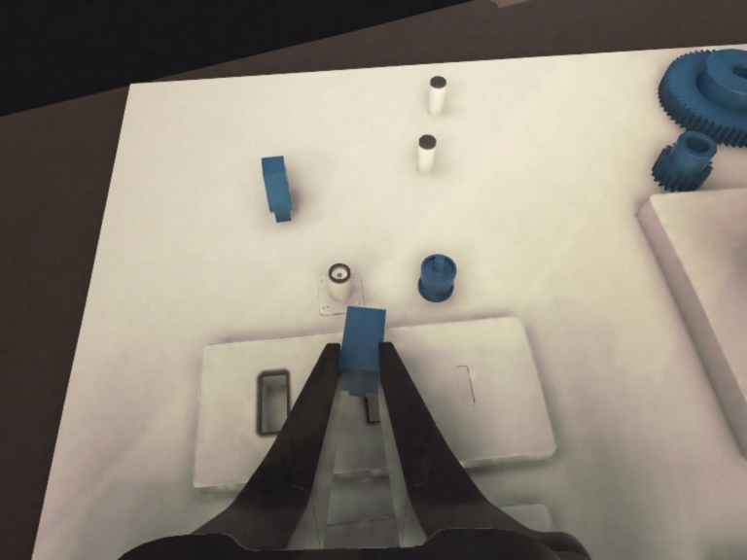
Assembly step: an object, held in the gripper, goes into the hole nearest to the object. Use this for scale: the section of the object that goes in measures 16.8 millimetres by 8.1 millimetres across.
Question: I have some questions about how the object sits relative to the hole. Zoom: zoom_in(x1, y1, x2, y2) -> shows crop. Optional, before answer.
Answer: zoom_in(290, 340, 420, 470)
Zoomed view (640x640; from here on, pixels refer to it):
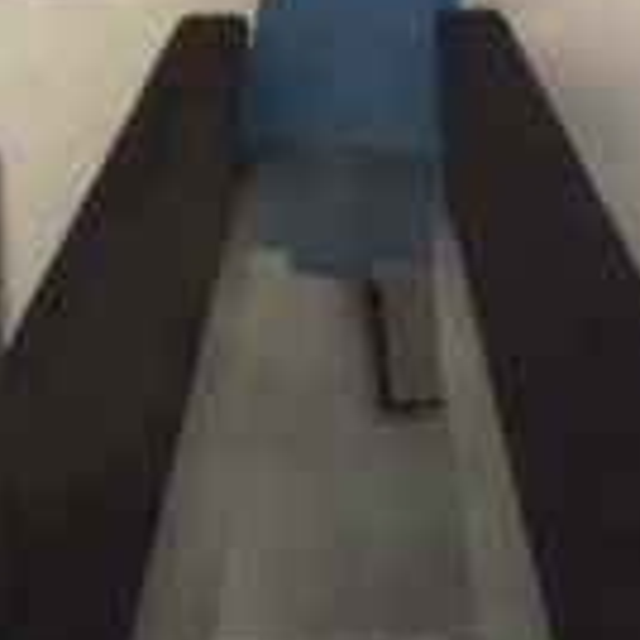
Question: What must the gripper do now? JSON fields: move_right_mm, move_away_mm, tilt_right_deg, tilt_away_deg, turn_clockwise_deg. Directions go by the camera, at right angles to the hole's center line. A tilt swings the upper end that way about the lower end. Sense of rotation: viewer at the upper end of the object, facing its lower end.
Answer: {"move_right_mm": 6.7, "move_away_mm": -4.7, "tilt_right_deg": -1, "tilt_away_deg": -1, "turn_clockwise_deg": -12}
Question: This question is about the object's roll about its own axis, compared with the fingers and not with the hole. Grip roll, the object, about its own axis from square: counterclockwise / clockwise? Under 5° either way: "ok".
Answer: Clockwise
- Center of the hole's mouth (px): x=458, y=253
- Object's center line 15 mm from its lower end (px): x=359, y=68
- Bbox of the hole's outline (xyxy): [367, 119, 552, 397]
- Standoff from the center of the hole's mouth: 4 mm
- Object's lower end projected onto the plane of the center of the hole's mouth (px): x=362, y=189
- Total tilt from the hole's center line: 1.4°
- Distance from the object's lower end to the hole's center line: 8 mm
